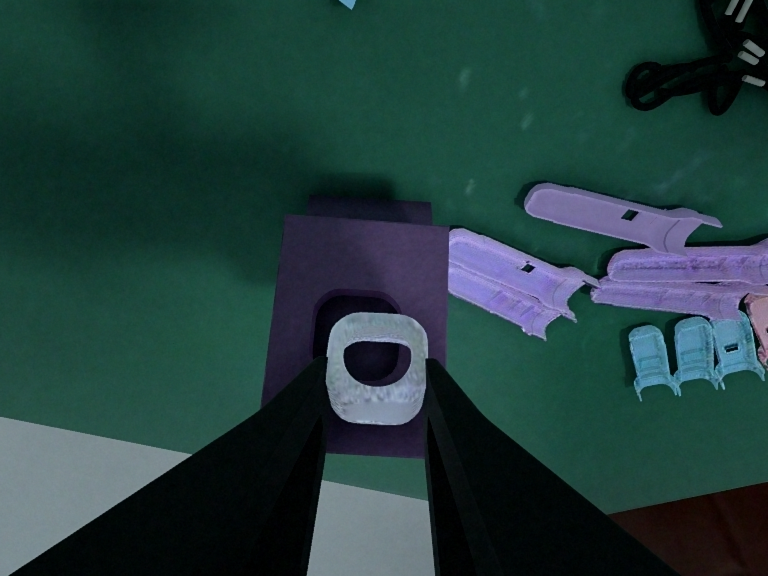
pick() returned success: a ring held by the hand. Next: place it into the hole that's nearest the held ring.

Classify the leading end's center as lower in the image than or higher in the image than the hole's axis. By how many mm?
lower, 14.7 mm
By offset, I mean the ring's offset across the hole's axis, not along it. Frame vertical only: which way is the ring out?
Toward the bottom
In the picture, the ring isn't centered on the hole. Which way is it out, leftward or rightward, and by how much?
Rightward, 6.5 mm
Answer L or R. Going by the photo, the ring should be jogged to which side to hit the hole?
L
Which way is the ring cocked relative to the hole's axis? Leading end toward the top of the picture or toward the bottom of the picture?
down
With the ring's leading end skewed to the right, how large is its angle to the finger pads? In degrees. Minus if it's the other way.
-1
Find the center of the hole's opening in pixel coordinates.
(356, 333)
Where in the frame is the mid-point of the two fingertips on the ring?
(376, 375)
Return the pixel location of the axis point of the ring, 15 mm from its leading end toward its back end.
(377, 354)
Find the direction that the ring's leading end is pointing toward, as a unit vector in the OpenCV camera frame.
[-0.02, 0.59, 0.81]
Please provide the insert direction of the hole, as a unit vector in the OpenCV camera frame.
[-0.04, 0.25, 0.97]
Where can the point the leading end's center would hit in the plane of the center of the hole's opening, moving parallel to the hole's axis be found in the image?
(376, 380)
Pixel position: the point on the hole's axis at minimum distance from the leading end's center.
(355, 327)
